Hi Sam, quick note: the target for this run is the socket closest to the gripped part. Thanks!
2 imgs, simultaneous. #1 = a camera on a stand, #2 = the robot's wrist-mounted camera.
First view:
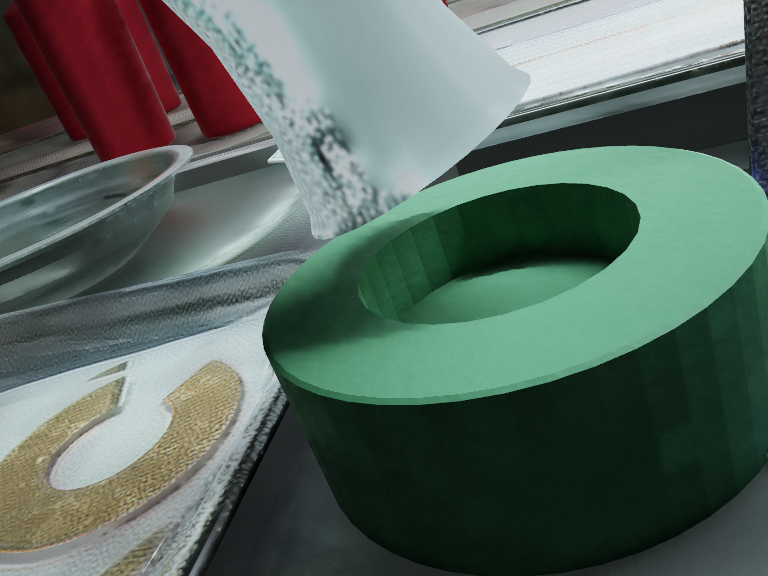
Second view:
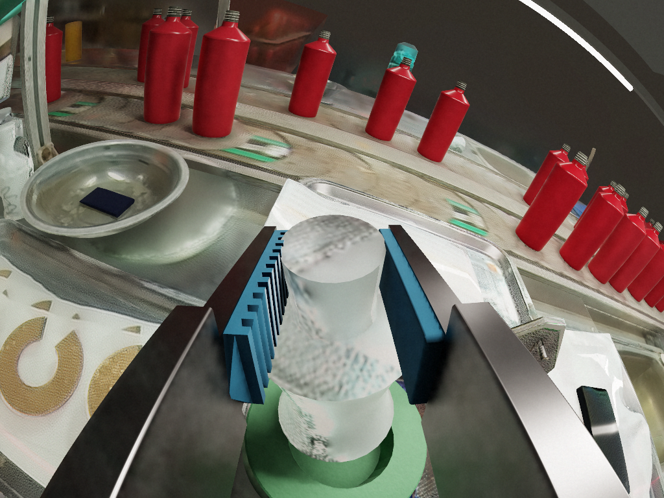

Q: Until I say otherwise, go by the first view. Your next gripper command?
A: Swing the gripped part's tail end 17° right and 3° towards the camera, pivoting on its leading end. Move the gripped part 10.3 mm right and 10.9 mm towards the camera. Then push it straight in.
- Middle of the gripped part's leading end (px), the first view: (415, 153)
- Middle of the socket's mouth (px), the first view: (491, 245)
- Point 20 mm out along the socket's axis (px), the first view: (467, 165)
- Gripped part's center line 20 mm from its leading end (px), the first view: (364, 82)
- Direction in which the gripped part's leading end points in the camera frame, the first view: [0.59, 0.74, 0.32]
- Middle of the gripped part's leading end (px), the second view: (335, 407)
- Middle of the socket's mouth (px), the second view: (343, 435)
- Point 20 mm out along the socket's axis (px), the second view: (355, 426)
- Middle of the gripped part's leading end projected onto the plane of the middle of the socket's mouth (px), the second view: (324, 419)
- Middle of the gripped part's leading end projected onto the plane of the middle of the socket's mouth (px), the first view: (444, 241)
